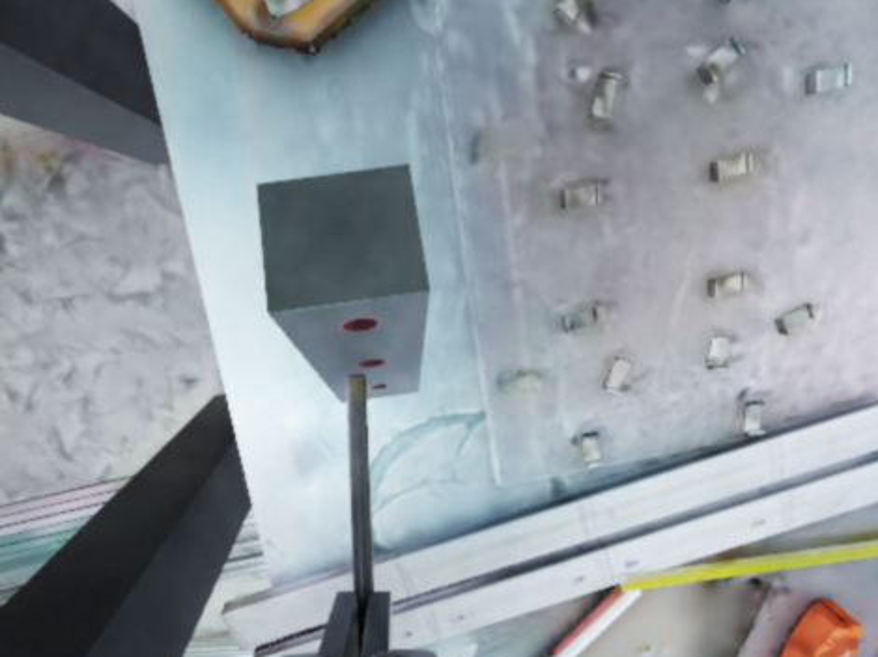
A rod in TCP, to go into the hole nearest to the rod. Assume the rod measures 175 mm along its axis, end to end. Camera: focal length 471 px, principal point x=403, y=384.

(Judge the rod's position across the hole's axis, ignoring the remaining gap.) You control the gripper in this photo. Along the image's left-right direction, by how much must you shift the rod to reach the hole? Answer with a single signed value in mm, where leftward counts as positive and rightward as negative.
-5 mm
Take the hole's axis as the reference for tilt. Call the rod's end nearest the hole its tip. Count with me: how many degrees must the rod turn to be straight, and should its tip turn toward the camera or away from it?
14 degrees, away from the camera.
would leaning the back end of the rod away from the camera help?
no
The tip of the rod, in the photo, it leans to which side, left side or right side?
right
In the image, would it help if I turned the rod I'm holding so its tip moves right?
No
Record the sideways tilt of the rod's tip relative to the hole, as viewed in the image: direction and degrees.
Right, 5°
